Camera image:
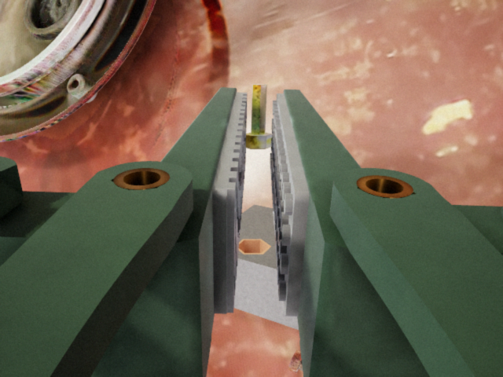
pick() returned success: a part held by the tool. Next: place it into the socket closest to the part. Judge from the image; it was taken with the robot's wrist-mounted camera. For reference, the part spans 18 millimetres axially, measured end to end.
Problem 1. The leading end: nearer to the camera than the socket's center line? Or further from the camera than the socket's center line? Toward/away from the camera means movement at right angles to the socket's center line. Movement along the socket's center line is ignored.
Nearer
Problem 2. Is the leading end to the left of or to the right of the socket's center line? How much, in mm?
Right, 1.9 mm
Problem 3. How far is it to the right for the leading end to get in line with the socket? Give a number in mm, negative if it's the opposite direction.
-1.9
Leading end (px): (257, 147)
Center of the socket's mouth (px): (252, 246)
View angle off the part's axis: 80 deg
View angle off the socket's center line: 61 deg
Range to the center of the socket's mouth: 13.7 cm
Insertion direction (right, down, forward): [0.01, 0.94, 0.35]
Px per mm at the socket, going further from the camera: 1.5
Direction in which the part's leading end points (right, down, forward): [0.02, 0.96, 0.27]
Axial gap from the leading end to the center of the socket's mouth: 34.1 mm
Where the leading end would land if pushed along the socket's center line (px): (258, 251)
